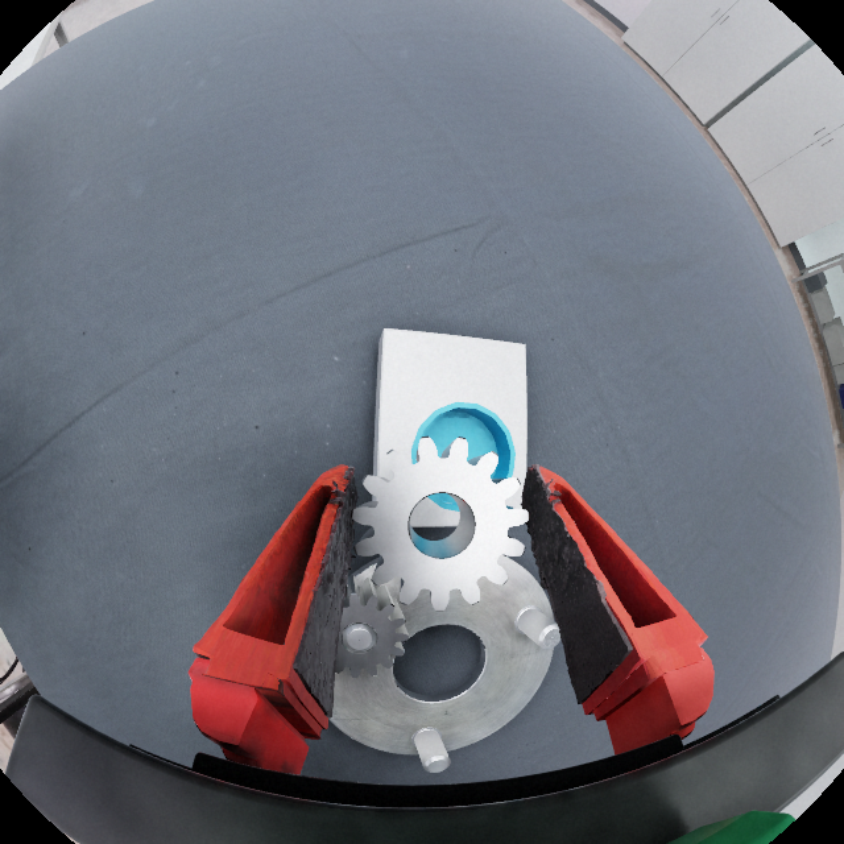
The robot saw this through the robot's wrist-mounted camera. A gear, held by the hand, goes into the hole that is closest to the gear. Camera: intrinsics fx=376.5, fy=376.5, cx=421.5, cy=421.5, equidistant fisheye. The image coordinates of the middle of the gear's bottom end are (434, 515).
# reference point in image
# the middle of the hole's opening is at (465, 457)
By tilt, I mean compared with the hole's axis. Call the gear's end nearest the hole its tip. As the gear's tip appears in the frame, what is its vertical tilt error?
Tip tilted down
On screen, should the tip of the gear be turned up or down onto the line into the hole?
up
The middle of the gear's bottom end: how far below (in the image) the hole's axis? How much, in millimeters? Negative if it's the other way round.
17.7
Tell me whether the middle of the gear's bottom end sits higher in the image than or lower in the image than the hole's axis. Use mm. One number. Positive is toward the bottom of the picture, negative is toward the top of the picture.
17.7
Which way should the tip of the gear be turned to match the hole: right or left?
Left
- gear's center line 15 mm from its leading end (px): (438, 521)
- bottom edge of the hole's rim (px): (465, 506)
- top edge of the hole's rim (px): (465, 407)
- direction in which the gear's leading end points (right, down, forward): [-0.04, 0.15, 0.99]
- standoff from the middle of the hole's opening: 53.3 mm
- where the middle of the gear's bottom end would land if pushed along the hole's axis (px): (403, 497)
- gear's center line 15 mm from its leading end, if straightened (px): (448, 524)
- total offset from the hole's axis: 33.4 mm
